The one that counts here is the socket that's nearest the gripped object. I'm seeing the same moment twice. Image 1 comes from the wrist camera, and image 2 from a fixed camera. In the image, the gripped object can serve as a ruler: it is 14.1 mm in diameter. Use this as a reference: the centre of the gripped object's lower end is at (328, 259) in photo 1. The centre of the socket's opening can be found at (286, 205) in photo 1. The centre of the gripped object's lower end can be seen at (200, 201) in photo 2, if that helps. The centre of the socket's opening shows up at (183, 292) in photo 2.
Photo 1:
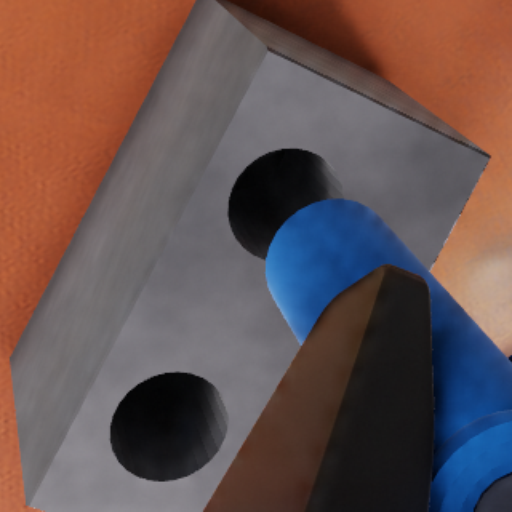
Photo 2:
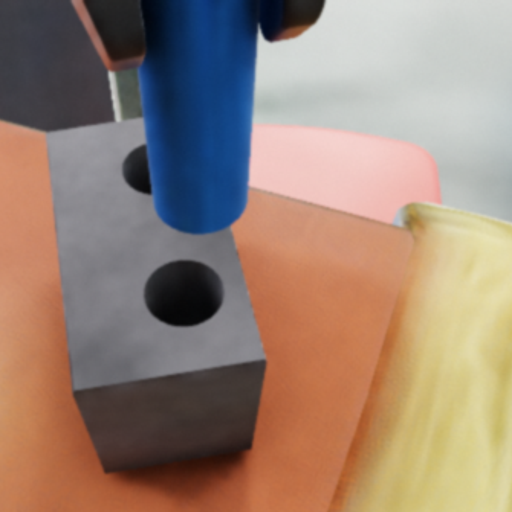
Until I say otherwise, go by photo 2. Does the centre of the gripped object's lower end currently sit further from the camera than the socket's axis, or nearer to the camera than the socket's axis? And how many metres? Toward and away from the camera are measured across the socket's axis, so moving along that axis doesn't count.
nearer, 0.0011 m
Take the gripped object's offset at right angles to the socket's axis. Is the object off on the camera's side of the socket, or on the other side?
the camera's side
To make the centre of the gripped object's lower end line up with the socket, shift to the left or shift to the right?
left
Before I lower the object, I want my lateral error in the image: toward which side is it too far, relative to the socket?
The right.
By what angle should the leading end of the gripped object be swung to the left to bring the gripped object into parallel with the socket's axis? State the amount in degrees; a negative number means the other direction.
1
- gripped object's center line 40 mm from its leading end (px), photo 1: (465, 446)
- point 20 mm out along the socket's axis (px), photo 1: (329, 262)
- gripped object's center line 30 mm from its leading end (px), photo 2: (195, 15)
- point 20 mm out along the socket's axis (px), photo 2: (180, 222)
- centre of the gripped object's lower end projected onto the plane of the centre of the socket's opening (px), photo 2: (201, 296)
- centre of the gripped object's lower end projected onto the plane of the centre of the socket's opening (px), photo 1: (272, 185)
